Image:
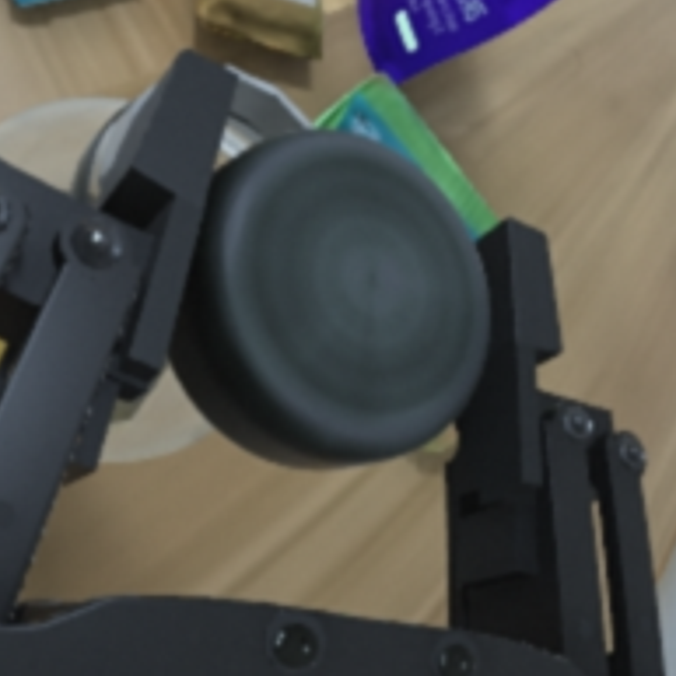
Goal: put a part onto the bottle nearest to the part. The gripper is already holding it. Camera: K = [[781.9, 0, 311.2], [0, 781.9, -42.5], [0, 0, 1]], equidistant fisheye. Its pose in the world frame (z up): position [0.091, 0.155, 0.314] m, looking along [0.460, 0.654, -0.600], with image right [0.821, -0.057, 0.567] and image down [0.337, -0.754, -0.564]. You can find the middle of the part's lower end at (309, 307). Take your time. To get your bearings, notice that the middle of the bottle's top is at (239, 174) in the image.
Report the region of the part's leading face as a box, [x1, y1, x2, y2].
[152, 155, 436, 471]

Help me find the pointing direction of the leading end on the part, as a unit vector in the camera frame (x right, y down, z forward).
[-0.54, 0.56, 0.63]

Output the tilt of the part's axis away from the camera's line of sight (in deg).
36°

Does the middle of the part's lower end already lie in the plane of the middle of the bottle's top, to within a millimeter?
No

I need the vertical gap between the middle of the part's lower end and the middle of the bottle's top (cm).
0.87 cm

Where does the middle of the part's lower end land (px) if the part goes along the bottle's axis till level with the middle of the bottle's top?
(272, 322)

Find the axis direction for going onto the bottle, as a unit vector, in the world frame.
[0.00, 0.00, -1.00]

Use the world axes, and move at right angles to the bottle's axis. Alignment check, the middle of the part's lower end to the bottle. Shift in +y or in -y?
+y

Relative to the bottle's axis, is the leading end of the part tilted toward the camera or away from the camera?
Away

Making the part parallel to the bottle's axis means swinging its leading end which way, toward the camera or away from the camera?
Toward

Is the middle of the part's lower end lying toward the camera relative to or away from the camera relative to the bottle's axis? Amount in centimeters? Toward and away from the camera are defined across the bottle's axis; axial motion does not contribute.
Toward, 0.83 cm

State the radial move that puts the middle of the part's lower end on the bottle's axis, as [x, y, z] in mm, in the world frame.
[-4.5, 21.1, 0.0]

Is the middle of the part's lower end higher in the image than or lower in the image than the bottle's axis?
Lower

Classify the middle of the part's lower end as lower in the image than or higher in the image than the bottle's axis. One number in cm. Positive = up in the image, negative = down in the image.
-2.00

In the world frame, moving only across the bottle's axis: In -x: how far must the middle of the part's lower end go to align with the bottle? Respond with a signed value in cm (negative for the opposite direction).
+0.45

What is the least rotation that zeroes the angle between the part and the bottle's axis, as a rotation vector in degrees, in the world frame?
[-1, 2, 0]
